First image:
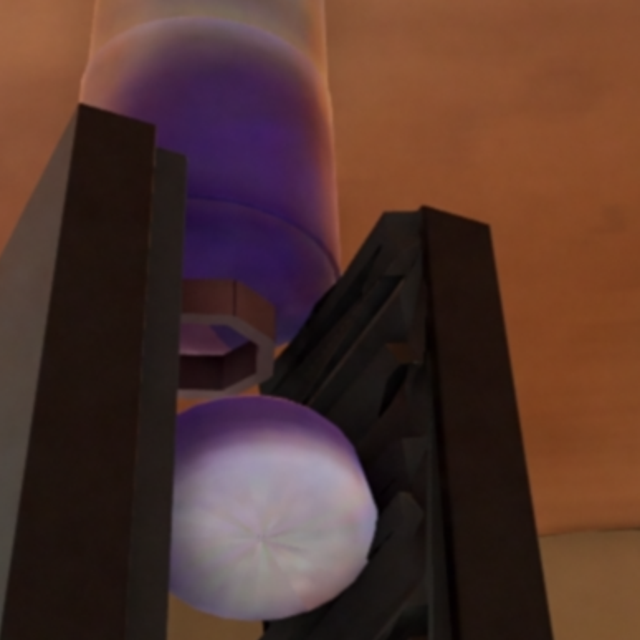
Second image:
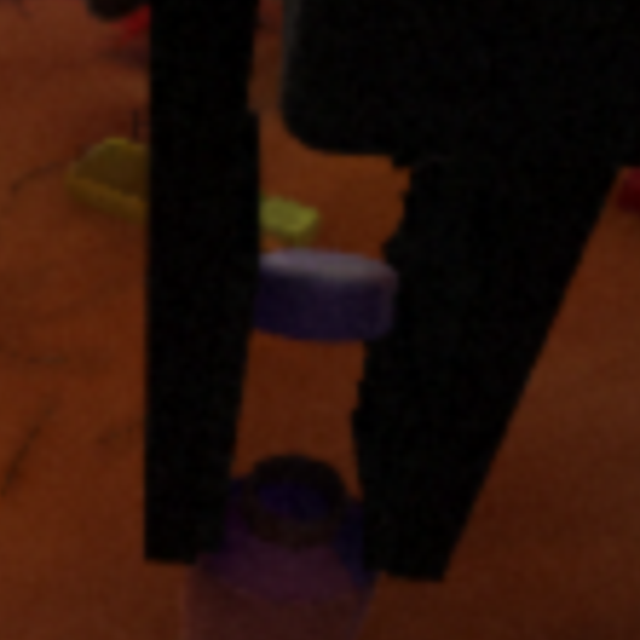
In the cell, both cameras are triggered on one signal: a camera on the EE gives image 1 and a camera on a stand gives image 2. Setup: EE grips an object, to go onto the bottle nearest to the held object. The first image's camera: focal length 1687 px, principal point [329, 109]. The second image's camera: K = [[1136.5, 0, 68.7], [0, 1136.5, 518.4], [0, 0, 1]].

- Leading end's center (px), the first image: [246, 478]
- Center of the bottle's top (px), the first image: [200, 358]
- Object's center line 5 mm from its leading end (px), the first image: [256, 520]
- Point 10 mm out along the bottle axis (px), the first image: [197, 458]
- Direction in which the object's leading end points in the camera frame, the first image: [-0.18, -0.42, 0.89]
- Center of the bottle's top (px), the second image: [296, 491]
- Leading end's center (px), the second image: [314, 324]
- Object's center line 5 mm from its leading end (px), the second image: [319, 283]
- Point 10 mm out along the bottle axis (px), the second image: [308, 435]
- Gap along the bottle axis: 17.9 mm
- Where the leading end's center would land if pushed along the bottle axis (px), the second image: [292, 430]
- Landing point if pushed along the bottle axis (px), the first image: [247, 288]
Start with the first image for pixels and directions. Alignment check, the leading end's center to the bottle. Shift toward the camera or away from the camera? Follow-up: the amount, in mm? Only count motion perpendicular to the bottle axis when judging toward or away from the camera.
10.0 mm away
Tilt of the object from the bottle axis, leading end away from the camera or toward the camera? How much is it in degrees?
21° away
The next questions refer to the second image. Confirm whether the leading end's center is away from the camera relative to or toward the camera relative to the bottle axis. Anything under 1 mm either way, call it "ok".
Away
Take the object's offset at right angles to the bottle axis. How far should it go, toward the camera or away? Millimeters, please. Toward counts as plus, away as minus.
+10.5 mm
